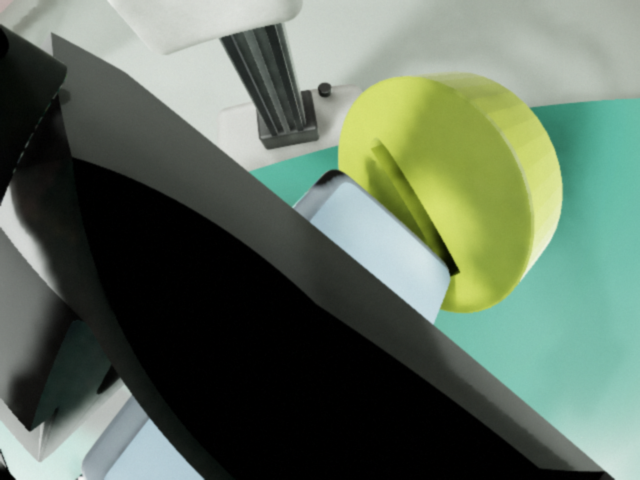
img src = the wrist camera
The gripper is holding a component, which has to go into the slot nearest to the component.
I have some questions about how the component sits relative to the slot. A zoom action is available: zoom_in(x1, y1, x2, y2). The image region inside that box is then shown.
zoom_in(270, 70, 510, 310)
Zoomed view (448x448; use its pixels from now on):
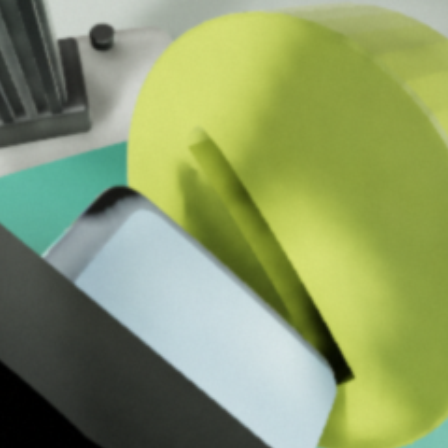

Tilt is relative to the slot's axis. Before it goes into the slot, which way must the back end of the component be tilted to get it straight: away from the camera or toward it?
The back end must be tilted 9.7° away from the camera.

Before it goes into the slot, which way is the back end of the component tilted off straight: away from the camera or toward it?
The back end is tilted 9.7° toward the camera.

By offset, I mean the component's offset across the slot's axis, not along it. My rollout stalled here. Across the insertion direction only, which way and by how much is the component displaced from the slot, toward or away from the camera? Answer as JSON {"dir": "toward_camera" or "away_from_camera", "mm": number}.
{"dir": "away_from_camera", "mm": 1}

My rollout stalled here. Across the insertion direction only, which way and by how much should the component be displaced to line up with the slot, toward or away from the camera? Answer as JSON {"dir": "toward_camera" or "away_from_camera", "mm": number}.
{"dir": "toward_camera", "mm": 1}

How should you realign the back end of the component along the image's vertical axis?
Tilt it up

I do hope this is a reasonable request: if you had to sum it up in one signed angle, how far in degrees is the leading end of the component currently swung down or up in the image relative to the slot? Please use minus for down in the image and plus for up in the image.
+21.8°

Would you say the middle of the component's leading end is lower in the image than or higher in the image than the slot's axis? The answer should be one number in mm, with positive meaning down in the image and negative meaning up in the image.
1

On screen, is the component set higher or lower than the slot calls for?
lower

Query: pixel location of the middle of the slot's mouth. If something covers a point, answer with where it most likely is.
[270, 253]

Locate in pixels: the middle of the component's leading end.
[232, 280]

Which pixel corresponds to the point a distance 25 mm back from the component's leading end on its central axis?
[190, 351]

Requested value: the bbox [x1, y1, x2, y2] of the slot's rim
[187, 126, 350, 383]

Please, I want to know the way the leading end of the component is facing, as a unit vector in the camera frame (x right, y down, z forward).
[0.52, -0.67, 0.53]

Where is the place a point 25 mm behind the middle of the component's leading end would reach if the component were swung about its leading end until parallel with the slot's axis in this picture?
[156, 322]

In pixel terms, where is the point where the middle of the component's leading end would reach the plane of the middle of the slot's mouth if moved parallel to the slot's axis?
[269, 259]
